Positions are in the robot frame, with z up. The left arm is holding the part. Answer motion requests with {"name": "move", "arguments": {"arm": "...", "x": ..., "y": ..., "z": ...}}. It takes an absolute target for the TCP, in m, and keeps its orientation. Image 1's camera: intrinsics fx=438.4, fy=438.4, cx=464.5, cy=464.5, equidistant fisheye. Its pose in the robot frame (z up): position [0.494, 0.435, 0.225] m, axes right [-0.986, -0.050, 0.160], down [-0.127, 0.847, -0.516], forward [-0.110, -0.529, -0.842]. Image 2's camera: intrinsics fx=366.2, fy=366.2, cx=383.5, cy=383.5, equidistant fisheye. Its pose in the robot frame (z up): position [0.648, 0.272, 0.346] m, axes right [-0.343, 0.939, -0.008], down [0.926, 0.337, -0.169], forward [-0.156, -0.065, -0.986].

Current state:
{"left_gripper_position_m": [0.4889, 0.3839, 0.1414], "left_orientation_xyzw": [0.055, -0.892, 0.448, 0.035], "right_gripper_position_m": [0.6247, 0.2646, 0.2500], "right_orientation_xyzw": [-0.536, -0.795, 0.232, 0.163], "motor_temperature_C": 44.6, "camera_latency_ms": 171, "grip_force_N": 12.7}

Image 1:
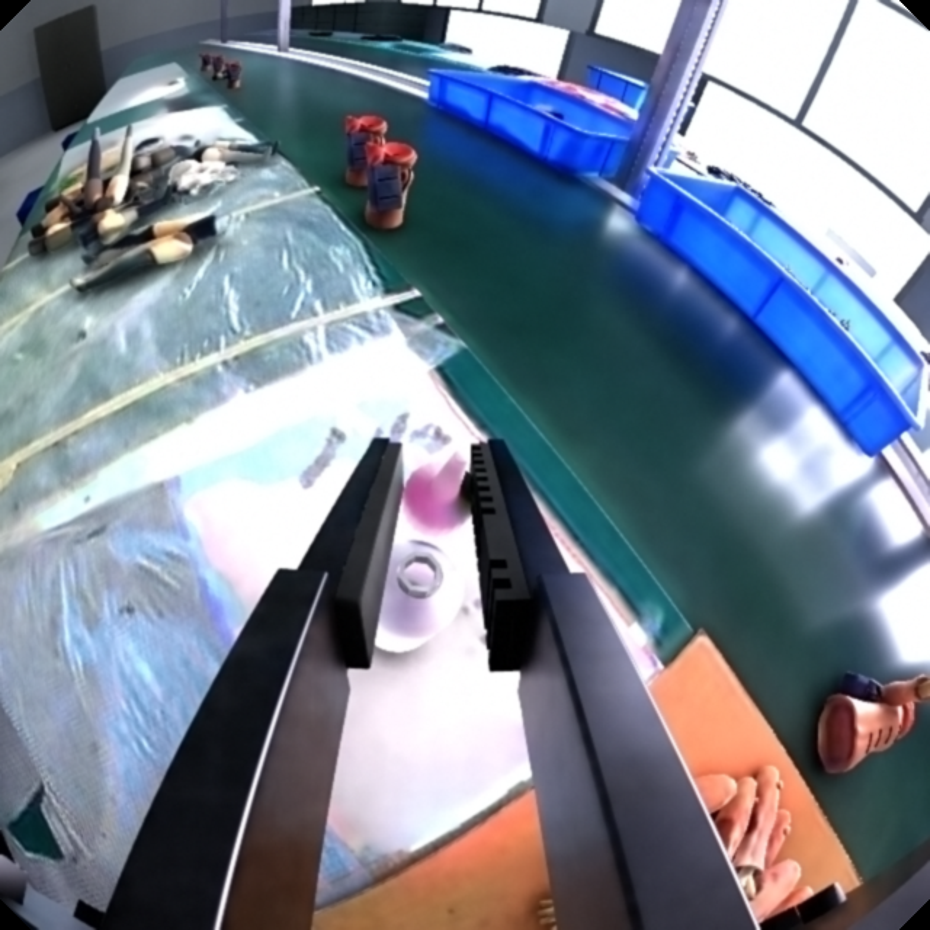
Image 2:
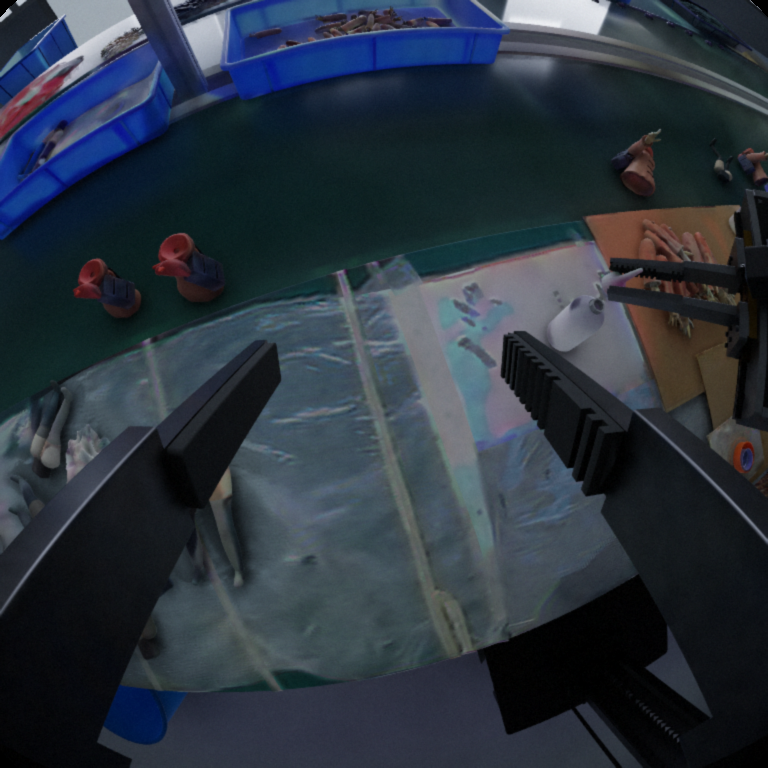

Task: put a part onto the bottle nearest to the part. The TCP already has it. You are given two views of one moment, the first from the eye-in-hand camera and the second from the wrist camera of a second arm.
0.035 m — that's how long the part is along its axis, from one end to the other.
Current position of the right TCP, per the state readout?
[0.6247, 0.2646, 0.2500]
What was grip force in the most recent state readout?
12.7 N
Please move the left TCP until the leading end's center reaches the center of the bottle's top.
{"name": "move", "arguments": {"arm": "left", "x": 0.4898, "y": 0.3919, "z": 0.1132}}
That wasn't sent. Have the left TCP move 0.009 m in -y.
{"name": "move", "arguments": {"arm": "left", "x": 0.4889, "y": 0.3749, "z": 0.1414}}
